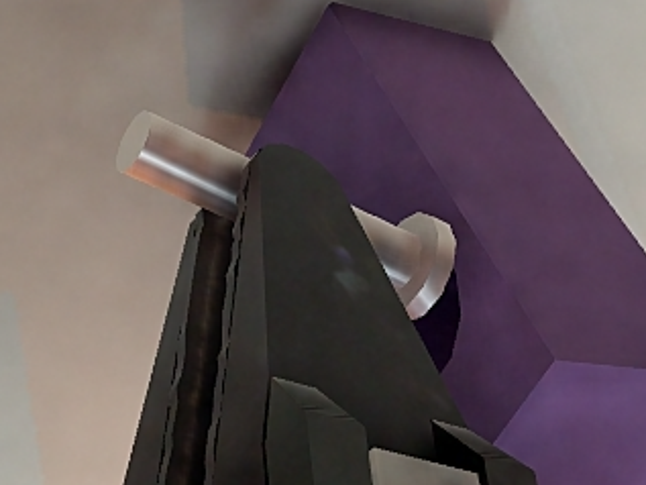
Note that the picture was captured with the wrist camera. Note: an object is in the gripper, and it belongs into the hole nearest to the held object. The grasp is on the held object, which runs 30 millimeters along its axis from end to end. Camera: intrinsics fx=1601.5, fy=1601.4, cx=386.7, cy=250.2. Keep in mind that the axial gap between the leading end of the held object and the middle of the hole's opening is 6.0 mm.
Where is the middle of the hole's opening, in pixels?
[408, 316]
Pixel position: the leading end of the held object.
[421, 271]
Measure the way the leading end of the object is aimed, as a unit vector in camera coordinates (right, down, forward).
[0.79, 0.36, 0.49]
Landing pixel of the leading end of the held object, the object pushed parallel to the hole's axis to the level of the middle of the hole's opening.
[471, 277]
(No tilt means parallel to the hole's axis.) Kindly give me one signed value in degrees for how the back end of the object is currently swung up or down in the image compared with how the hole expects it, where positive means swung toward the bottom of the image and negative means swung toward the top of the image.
-14°
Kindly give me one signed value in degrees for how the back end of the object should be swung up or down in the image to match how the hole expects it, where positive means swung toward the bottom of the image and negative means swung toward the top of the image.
+14°
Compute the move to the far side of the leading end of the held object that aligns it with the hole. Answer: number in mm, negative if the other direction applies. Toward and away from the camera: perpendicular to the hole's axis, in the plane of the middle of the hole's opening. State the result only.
8.8
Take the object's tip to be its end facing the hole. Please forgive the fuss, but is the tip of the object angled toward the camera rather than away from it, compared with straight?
Yes
